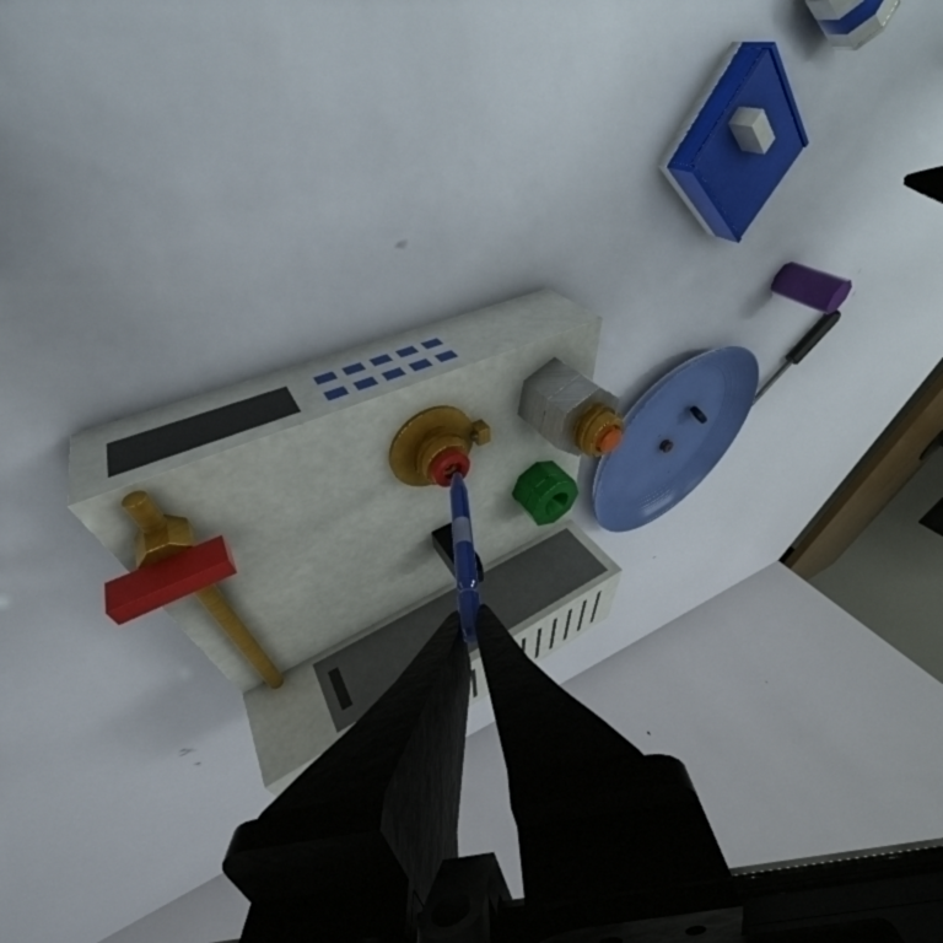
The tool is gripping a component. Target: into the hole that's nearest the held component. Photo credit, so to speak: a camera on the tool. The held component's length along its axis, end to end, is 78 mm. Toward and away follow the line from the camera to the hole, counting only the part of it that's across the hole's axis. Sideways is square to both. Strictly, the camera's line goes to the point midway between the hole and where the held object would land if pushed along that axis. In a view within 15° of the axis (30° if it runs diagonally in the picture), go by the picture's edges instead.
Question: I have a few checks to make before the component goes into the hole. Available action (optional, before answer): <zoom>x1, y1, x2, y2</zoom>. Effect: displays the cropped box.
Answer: <zoom>390, 420, 520, 550</zoom>
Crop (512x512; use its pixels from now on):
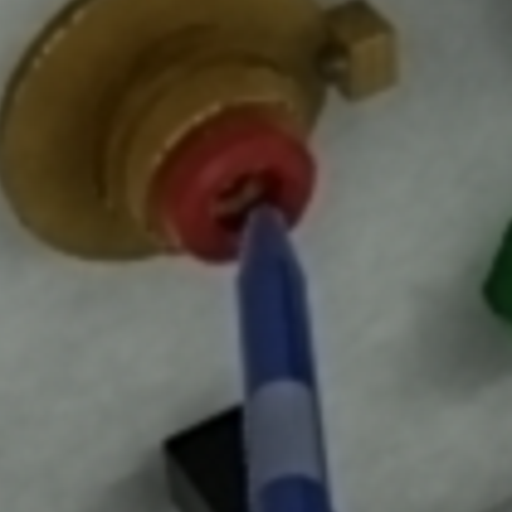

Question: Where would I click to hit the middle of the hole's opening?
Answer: x=253, y=207

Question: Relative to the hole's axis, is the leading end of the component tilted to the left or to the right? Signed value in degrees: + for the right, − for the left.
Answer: 23.2

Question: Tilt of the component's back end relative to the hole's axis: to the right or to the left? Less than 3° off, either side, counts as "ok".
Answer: left

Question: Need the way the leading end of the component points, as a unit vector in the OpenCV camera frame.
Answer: [-0.09, -0.67, 0.73]

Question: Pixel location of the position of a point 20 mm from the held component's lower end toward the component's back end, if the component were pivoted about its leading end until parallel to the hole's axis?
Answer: x=359, y=325

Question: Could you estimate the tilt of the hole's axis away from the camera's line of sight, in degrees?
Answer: 49.4

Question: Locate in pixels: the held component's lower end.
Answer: x=264, y=214

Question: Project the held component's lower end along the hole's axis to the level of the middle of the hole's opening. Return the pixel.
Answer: x=255, y=204
